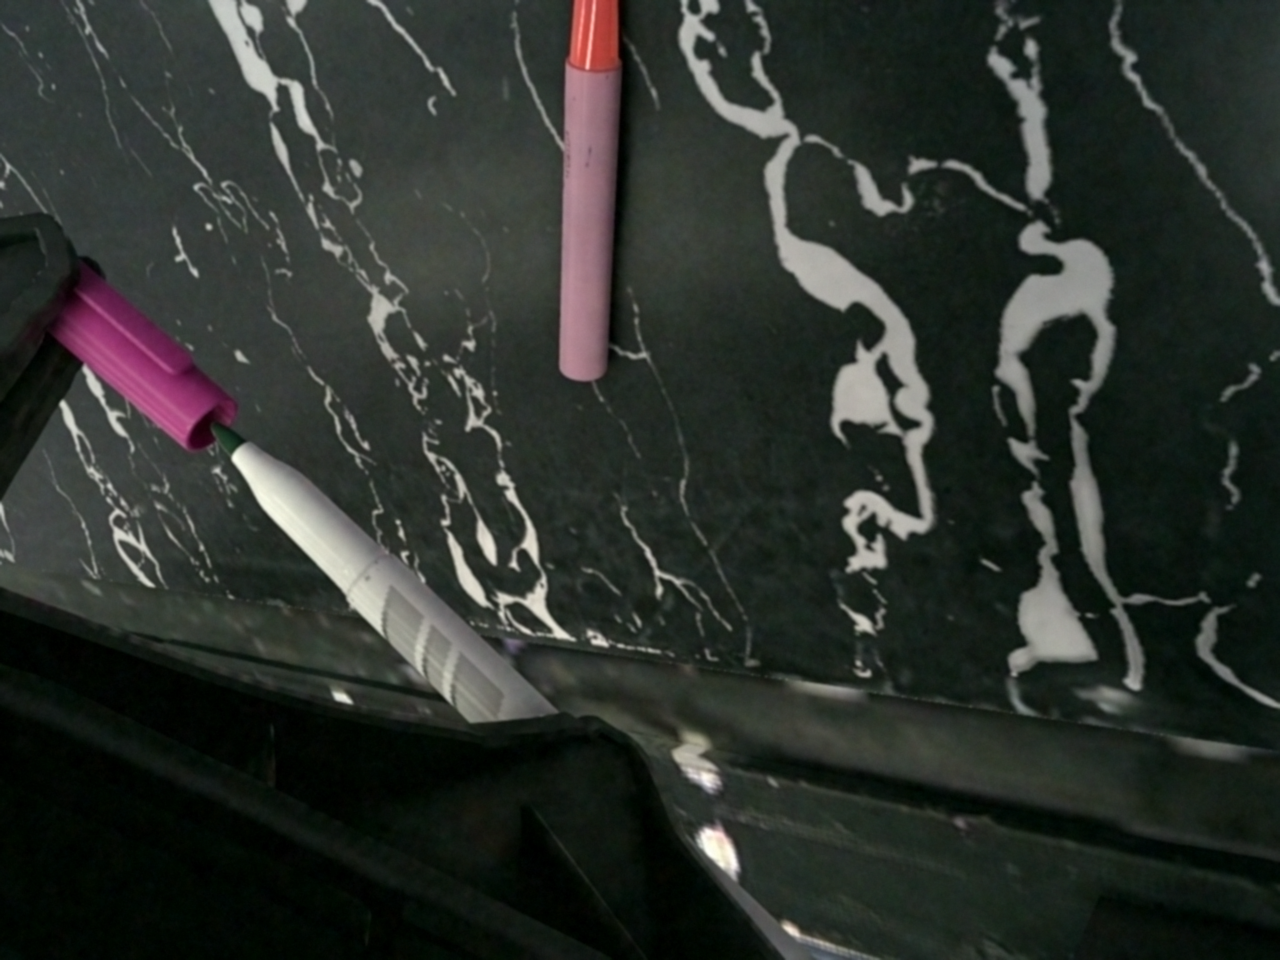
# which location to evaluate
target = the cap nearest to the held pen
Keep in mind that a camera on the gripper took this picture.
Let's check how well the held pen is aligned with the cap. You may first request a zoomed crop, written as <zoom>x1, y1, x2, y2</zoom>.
<zoom>160, 370, 350, 560</zoom>
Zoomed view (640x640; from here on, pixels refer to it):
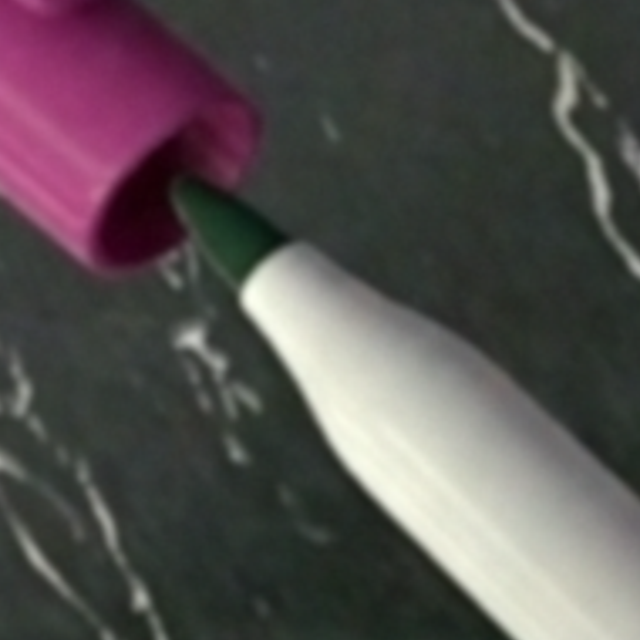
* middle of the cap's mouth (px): (176, 187)
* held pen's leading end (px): (178, 179)
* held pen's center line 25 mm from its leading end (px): (542, 534)
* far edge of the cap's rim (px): (209, 215)
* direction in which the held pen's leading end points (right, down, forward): [-0.73, -0.66, 0.17]
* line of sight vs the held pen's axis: 65°
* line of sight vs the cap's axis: 65°
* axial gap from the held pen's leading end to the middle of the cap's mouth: 0.2 mm
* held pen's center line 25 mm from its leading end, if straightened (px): (564, 511)
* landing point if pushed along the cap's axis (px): (174, 176)
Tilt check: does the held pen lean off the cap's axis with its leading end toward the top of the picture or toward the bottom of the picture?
up
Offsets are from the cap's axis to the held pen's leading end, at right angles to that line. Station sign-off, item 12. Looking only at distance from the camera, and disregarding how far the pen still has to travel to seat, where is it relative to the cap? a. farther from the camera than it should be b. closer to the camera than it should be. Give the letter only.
b
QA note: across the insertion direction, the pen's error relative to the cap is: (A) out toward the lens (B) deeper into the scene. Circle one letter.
A
